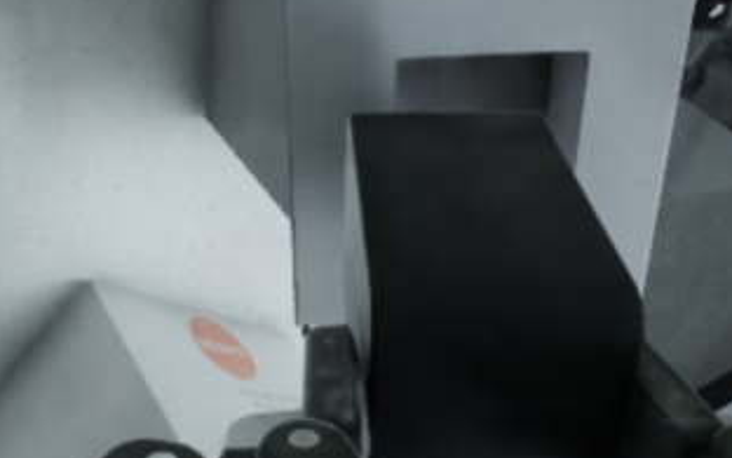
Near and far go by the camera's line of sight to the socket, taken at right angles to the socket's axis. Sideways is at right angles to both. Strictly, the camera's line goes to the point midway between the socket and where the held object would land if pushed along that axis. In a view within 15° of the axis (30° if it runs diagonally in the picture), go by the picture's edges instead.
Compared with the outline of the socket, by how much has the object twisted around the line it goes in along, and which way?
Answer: Clockwise, 1.9°.
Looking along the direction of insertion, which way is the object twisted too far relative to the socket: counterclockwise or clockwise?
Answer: clockwise
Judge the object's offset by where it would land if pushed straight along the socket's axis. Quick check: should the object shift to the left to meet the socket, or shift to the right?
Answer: It should shift to the right.
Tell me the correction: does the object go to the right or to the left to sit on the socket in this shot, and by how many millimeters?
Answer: To the right, 14.2 millimeters
